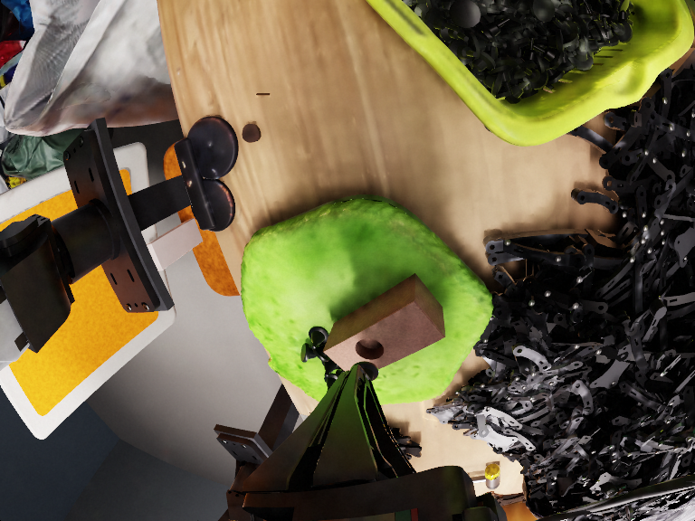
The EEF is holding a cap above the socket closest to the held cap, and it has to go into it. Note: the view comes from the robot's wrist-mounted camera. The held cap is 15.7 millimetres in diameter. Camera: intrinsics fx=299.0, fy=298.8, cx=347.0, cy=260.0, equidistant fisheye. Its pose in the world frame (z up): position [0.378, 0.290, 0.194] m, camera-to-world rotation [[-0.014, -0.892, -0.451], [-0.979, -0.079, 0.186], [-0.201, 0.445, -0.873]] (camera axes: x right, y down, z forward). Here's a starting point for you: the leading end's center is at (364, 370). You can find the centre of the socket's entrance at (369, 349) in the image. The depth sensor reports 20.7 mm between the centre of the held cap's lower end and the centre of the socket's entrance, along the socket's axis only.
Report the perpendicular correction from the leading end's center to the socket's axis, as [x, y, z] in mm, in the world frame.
[-3.6, 0.1, 0.0]

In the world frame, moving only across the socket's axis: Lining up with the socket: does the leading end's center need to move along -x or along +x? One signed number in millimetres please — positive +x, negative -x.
-3.6

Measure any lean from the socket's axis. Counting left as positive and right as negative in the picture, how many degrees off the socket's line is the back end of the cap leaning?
-9°

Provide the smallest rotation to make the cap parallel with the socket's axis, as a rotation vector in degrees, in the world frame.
[-9, -1, 0]

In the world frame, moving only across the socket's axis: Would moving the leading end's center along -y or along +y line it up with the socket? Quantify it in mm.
+y, 0.1 mm

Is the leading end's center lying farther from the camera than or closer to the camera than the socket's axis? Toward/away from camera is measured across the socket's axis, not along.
closer

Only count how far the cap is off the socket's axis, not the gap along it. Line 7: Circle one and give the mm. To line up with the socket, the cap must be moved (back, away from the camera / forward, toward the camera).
Back, away from the camera, 3.6 mm
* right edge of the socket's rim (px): (383, 352)
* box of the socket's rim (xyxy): [354, 338, 384, 359]
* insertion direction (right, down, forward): [0.20, -0.44, 0.87]
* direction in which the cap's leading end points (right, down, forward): [0.05, -0.44, 0.90]
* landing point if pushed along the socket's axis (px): (369, 345)
